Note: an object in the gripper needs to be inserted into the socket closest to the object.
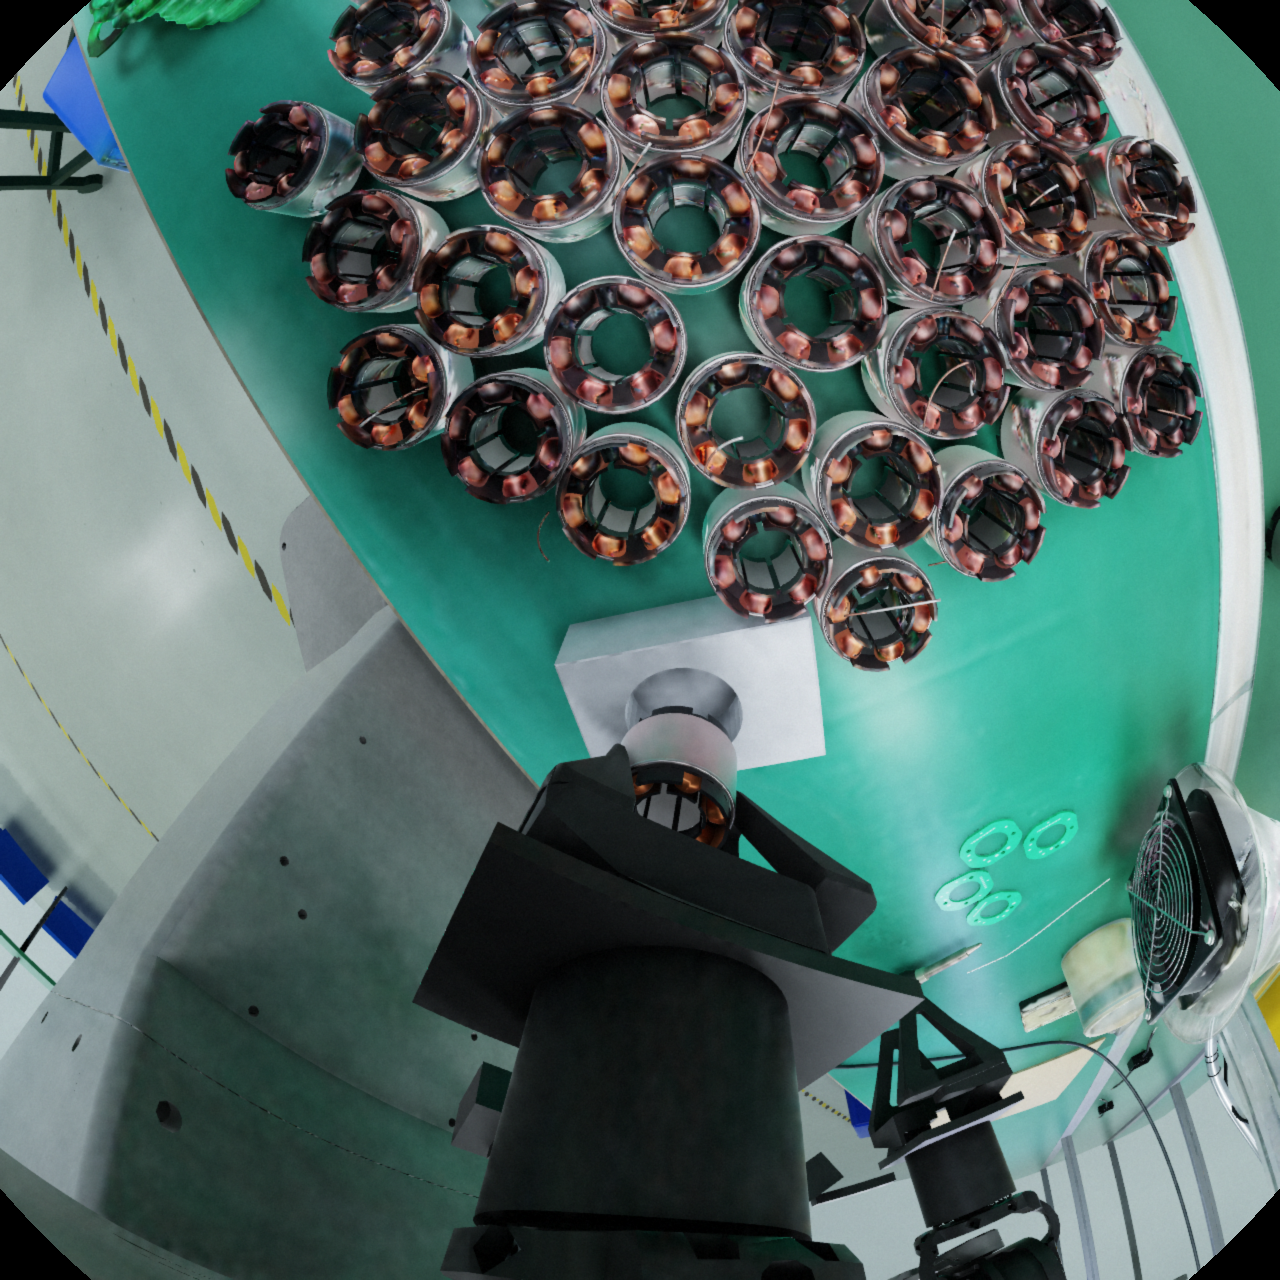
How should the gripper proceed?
Tilt the object's rear end 4° right, pivoting on its leading end. Move the object 1.3 mm right and 6.1 mm towards the camera. Then slide it straight in.
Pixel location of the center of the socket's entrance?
(683, 717)
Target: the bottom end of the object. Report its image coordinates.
(679, 749)
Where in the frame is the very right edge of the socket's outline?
(742, 719)
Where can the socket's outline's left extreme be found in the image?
(624, 716)
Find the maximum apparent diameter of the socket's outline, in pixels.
117 px
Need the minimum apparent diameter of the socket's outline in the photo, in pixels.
94 px
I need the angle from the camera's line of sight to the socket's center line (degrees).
37°
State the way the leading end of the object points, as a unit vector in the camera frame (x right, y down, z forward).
[0.15, -0.46, 0.88]
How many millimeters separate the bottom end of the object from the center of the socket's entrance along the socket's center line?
12.4 mm
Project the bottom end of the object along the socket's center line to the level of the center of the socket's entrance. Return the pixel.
(680, 729)
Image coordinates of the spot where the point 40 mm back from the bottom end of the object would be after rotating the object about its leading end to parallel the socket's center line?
(676, 826)
